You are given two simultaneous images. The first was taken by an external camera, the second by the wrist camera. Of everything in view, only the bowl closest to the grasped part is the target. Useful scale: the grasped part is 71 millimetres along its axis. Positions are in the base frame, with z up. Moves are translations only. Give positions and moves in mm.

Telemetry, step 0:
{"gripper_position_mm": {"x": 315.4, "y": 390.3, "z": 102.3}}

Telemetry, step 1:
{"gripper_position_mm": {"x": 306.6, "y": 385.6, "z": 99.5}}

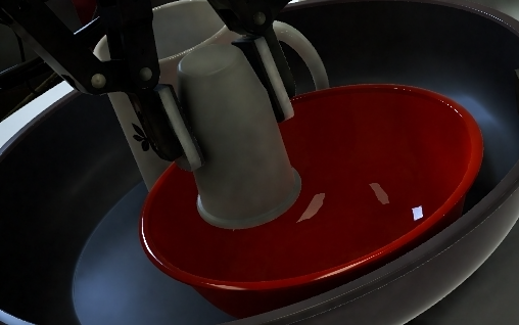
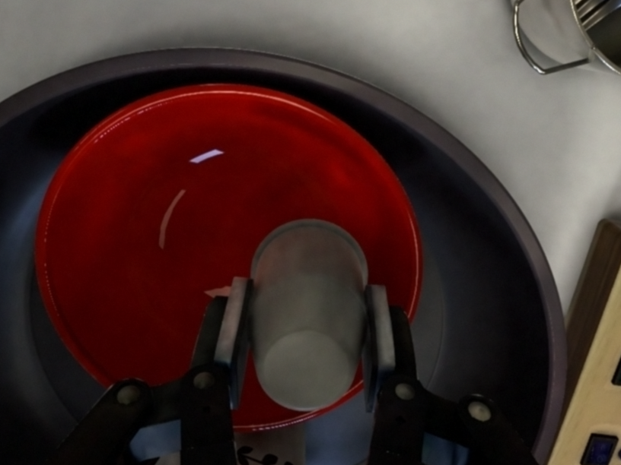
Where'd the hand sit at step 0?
{"x": 315.4, "y": 390.3, "z": 102.3}
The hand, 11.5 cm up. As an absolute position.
{"x": 306.6, "y": 385.6, "z": 214.5}
